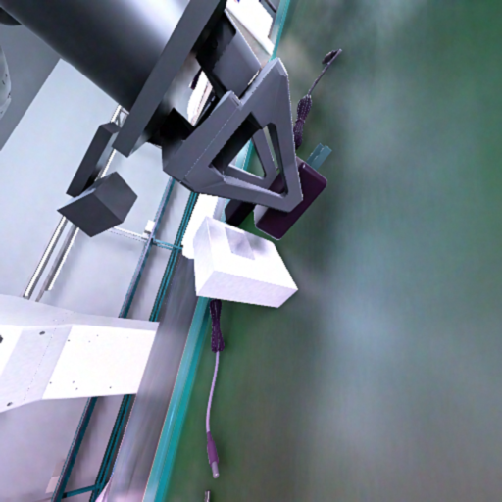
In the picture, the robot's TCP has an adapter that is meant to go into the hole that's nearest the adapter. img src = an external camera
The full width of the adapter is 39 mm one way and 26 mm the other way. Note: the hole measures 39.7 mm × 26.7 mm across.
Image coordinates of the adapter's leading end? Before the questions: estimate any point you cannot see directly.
[264, 225]
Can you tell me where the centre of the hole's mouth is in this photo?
[239, 243]
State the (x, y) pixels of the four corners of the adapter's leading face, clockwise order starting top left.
[252, 211], [273, 223], [278, 242], [254, 228]
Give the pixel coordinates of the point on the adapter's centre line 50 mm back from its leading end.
[301, 178]
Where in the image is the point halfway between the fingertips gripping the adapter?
[284, 196]
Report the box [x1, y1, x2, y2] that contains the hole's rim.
[224, 226, 256, 260]
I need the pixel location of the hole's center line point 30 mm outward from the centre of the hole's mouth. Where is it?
[257, 218]
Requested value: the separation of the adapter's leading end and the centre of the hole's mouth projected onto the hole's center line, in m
0.027 m
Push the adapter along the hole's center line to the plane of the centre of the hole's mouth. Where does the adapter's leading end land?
[248, 246]
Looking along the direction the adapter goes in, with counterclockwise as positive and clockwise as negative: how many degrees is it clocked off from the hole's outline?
-16°
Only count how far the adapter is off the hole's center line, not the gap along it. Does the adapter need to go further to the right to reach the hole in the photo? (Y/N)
N
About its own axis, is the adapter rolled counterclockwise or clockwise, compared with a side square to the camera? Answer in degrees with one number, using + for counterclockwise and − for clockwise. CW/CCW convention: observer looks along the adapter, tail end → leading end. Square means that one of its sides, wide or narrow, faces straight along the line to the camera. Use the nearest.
+20
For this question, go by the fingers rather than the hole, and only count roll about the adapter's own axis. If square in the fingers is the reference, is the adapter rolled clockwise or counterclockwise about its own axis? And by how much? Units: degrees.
clockwise, 12°
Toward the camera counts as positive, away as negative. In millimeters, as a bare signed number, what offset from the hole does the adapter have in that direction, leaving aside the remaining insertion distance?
-5
